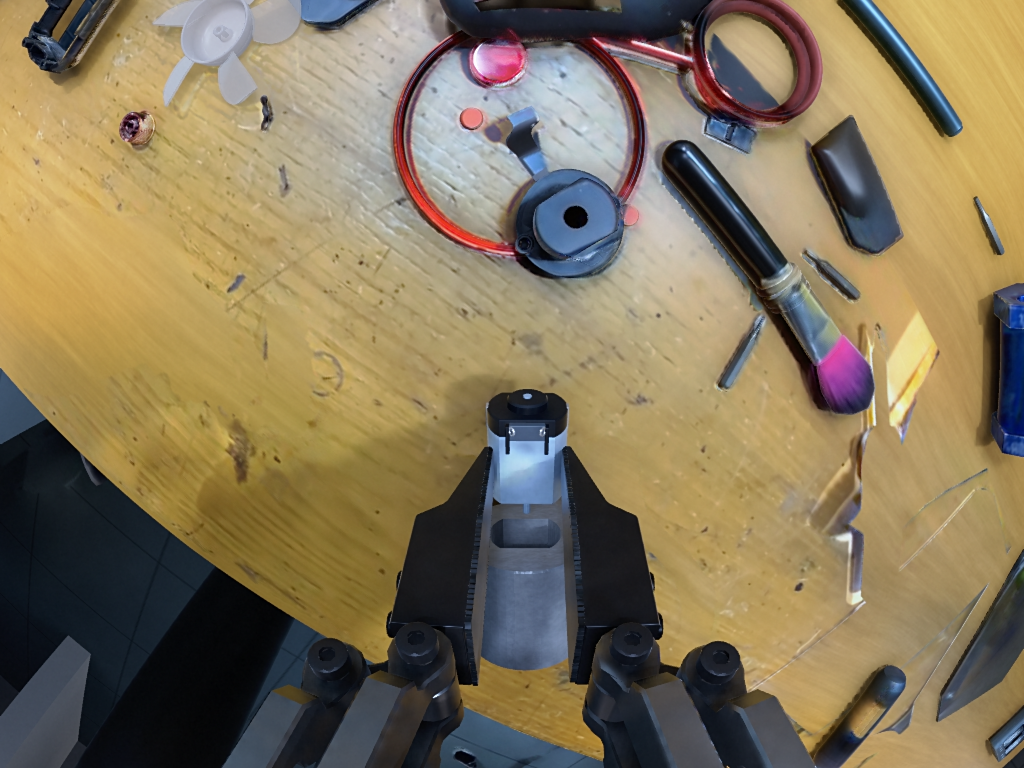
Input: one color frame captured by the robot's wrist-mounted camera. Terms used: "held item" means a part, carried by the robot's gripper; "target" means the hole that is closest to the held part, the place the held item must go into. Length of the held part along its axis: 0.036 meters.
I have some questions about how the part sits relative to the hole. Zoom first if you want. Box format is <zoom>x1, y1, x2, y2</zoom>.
<zoom>370, 290, 650, 570</zoom>
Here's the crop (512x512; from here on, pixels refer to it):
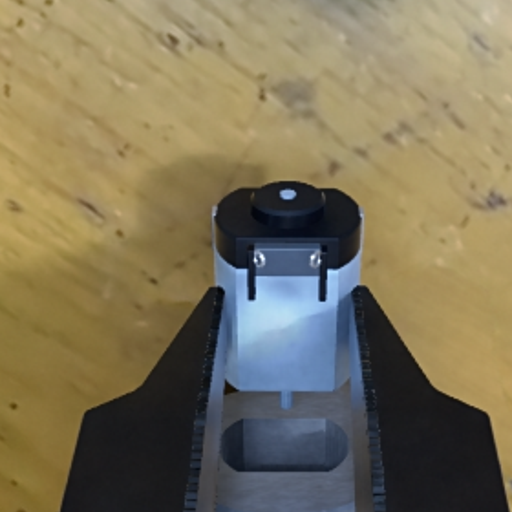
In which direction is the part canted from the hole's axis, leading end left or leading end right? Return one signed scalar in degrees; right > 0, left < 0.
-0.7
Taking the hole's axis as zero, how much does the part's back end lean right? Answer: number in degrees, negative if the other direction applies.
0.7
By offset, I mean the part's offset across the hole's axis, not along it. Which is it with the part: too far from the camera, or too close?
Too close to the camera, 3.1 mm.
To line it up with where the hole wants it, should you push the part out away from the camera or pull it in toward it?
Push out
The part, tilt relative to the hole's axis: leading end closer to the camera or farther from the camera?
Farther
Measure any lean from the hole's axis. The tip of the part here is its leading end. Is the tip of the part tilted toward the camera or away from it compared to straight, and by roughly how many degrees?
Away from the camera, 8.1°
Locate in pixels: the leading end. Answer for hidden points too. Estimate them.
(286, 406)
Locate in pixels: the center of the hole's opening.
(283, 444)
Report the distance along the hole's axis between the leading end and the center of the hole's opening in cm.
0.89 cm
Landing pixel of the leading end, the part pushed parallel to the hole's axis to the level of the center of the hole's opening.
(286, 454)
